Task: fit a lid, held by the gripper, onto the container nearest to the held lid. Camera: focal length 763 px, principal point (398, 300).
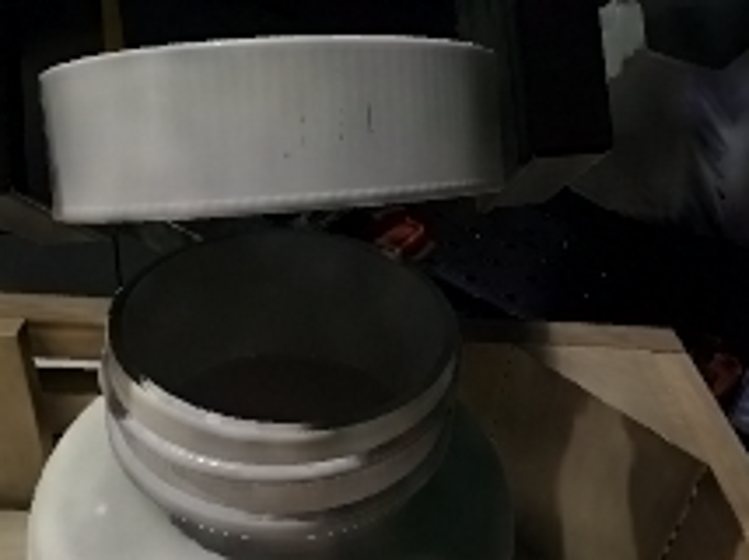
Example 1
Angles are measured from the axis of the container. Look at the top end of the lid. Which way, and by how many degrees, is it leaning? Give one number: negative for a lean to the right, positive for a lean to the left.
+7°
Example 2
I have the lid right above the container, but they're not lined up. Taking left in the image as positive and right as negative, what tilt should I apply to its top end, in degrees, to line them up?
-7°
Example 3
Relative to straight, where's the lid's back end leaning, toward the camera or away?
It's leaning away from the camera.
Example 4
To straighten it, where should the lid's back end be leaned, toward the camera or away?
It should be leaned toward the camera.
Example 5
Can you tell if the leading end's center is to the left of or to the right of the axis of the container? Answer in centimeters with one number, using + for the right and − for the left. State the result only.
0.0
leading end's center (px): (289, 201)
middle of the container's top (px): (286, 311)
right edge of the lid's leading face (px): (501, 186)
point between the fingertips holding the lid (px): (289, 215)
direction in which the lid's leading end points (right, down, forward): [0.07, 0.98, 0.17]
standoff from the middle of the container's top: 1.3 cm
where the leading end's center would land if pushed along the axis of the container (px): (286, 312)
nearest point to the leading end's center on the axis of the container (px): (289, 199)
